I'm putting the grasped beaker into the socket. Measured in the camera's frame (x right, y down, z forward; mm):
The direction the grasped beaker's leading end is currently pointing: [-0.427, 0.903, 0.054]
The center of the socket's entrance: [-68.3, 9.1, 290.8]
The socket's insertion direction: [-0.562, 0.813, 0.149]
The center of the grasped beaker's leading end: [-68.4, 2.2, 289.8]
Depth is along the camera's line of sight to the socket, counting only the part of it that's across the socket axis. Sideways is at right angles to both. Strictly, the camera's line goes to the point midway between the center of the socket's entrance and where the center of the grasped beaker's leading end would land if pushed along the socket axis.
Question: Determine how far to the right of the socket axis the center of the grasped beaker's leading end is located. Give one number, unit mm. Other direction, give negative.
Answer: -4.0
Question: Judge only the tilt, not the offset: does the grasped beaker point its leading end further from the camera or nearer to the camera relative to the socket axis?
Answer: nearer
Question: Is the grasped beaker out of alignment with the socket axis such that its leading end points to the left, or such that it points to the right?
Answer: right
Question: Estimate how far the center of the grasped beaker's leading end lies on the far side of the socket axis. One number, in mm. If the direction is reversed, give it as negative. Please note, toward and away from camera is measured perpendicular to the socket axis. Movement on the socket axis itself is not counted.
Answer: 0.6
